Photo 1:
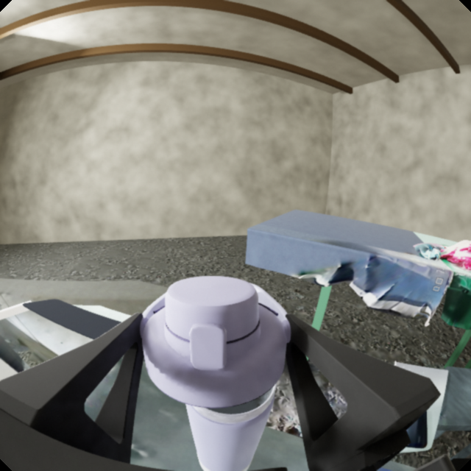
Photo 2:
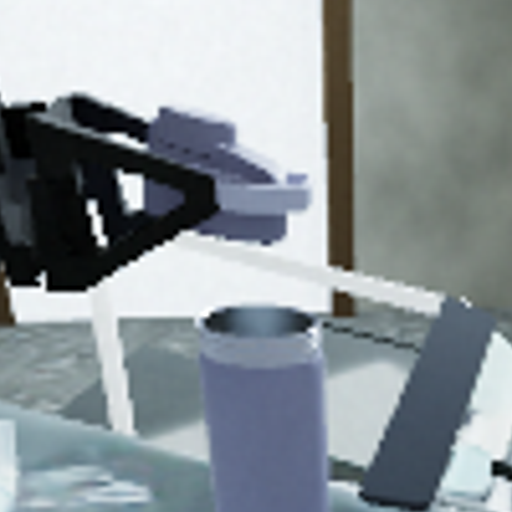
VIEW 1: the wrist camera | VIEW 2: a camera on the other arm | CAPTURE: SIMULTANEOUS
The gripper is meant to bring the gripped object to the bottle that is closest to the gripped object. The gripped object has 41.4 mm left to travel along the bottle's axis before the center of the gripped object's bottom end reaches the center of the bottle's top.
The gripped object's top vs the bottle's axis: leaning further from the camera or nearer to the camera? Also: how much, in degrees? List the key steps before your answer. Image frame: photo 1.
Lower end at (215, 358)
30 mm back along its center line: (213, 308)
If it were straight, that would be at (215, 314)
The difference has a component of 6.7 px further from the camera
At about 1.27 px/mm, that's 6.7 / 1.27 = 5.3 mm
Its top leans asin(5.3 / 30) = 10° that way, so its lower end points nearer to the camera
Final answer: Further, 10°
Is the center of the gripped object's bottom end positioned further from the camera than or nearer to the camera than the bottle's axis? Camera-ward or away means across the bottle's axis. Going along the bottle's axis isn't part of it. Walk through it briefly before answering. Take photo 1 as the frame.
Photo 1: lower end at (215, 358), bottle at (230, 377)
Photo 2: lower end at (215, 223), bottle at (258, 319)
Let g be the gap along the axis, d the offset away from photo 1's camera, and s the offset to the right in photo 1
s ≈ -9.4 mm
In photo 1 it looks 9.3 mm out along the axis: 0.61 g + 0.79 d + 0.04 s = 9.3
In photo 2 it looks 43.1 mm out along the axis: 0.97 g - 0.04 d - 0.25 s = 43.1
Solving: g = 41.2 mm, d = -19.6 mm
Final answer: Nearer
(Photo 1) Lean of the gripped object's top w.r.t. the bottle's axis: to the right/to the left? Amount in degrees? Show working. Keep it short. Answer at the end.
Lower end at (215, 358)
30 mm back along its center line: (213, 308)
If it were straight, that would be at (215, 314)
The difference has a component of 2.3 px to the left
At about 2.21 px/mm, that's 2.3 / 2.21 = 1.0 mm
Its top leans asin(1.0 / 30) = 2° that way, so its lower end points to the right
Final answer: Left, 2°
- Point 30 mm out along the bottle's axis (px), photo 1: (232, 348)
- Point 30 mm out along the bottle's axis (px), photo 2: (254, 255)
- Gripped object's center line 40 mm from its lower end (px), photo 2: (221, 129)
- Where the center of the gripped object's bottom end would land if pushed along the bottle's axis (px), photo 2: (224, 312)
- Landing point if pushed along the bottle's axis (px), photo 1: (215, 399)
